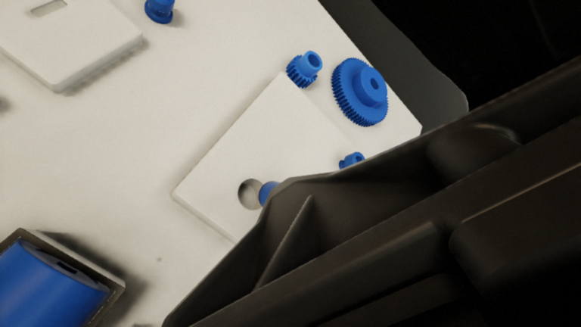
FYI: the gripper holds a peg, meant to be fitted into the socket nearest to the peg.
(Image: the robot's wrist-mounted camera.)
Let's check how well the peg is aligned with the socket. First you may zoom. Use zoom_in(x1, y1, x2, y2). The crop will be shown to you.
zoom_in(230, 140, 330, 240)
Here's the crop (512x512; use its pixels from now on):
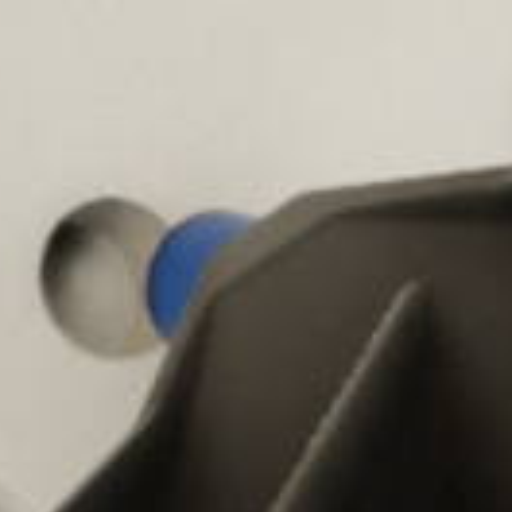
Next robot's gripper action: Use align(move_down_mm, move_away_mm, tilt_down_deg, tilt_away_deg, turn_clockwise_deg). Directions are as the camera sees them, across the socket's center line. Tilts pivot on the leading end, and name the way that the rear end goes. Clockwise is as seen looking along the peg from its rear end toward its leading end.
align(-4.0, -8.9, -14, 9, 0)
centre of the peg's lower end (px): (214, 284)
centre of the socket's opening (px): (117, 277)
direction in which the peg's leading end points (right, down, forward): [-0.47, -0.02, 0.88]
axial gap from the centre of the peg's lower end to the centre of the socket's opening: 3.2 mm
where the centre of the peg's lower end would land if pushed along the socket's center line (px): (200, 288)
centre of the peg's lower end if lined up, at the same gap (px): (130, 272)
